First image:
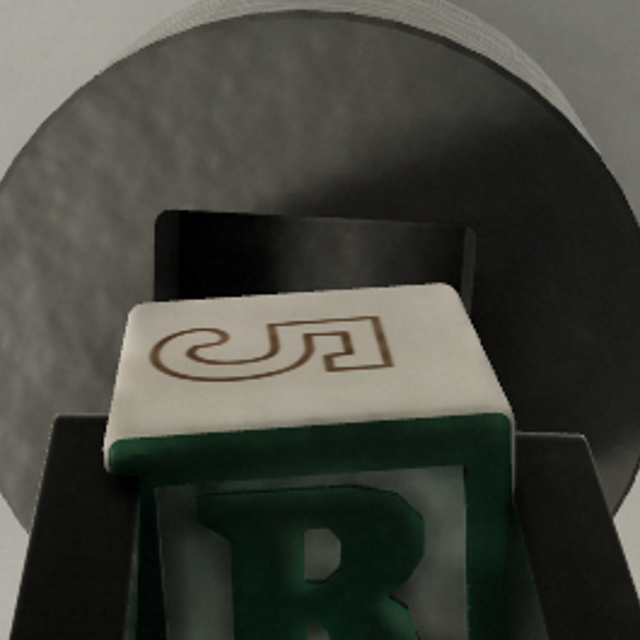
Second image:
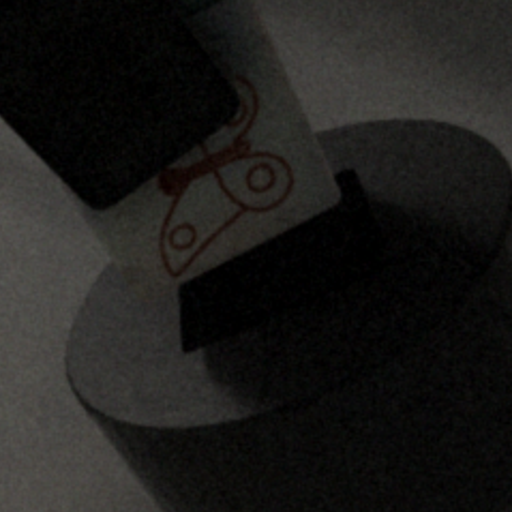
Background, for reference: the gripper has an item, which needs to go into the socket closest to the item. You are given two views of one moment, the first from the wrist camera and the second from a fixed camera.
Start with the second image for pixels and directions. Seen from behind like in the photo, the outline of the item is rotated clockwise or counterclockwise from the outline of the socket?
counterclockwise

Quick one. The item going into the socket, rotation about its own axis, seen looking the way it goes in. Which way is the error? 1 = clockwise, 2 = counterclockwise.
2

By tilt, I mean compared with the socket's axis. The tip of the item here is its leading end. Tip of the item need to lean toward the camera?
Yes

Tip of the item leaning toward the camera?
No

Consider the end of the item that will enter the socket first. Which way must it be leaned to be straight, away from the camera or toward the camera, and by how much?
Toward the camera, 6°

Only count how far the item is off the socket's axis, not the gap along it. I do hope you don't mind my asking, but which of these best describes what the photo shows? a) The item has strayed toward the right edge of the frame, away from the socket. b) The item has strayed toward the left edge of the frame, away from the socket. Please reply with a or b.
b

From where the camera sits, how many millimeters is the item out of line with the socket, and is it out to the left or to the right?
3 mm, to the left

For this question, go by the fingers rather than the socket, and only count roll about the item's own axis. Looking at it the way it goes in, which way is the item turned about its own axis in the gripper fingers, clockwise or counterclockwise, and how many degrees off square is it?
6° counterclockwise

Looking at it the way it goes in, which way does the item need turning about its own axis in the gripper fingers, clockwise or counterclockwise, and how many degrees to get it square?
6° clockwise

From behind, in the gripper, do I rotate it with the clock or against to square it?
with
